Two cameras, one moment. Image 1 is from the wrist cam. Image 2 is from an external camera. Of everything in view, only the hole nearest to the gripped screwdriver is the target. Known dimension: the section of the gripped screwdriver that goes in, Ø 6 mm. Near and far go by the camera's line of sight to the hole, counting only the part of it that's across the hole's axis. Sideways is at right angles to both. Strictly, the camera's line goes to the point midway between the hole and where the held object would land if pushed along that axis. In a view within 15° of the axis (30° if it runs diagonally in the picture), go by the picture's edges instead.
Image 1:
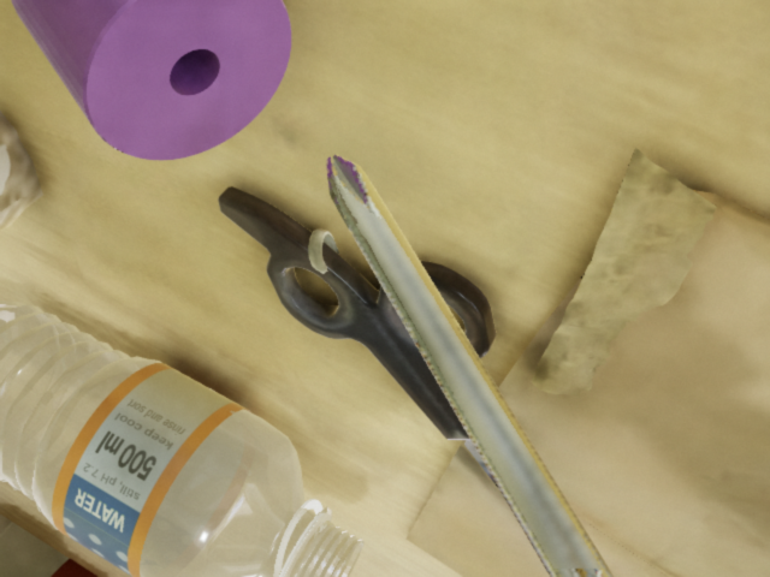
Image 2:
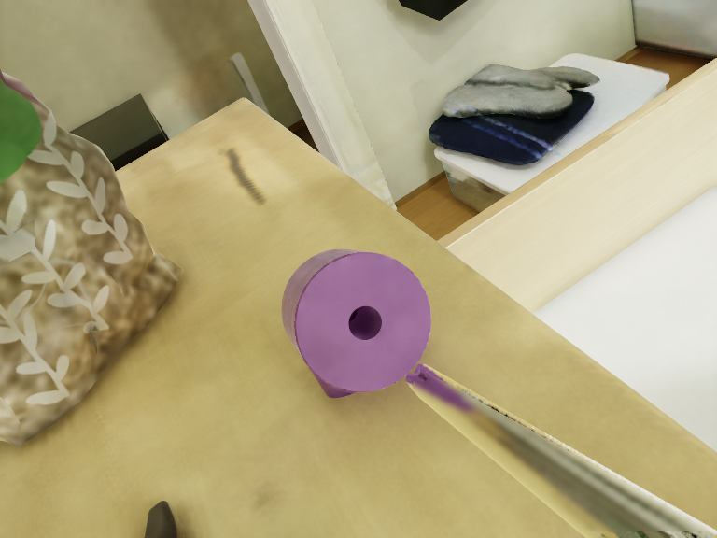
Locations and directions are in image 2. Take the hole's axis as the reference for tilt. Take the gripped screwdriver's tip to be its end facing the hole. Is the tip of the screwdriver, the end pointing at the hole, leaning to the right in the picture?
Yes
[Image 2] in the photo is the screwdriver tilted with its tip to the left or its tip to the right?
right
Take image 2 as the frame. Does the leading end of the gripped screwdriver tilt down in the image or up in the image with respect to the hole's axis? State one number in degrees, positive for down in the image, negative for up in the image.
+4.7
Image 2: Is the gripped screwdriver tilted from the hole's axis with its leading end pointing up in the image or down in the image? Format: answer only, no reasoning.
down
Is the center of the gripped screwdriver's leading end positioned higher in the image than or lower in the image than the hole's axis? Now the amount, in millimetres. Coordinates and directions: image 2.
7.4 mm lower
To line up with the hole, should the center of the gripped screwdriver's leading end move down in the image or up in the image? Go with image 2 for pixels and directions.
up
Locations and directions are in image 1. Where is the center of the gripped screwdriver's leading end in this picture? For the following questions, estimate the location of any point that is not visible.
(332, 160)
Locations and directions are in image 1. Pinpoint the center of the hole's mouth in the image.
(195, 72)
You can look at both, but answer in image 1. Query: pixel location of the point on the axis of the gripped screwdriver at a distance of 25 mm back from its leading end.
(414, 296)
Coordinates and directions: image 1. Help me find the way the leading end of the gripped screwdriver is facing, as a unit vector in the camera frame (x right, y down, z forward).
[-0.45, -0.77, 0.45]
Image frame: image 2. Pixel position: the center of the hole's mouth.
(365, 323)
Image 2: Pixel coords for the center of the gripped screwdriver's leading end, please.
(416, 375)
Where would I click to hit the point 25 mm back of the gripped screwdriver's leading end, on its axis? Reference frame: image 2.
(449, 398)
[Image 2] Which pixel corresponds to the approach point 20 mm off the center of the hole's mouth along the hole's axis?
(388, 336)
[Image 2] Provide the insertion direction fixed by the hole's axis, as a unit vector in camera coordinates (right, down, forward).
[-0.23, -0.06, 0.97]
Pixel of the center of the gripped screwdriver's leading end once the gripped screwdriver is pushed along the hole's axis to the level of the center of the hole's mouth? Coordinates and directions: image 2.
(383, 352)
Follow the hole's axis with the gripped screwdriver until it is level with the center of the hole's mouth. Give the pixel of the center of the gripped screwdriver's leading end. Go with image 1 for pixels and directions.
(245, 56)
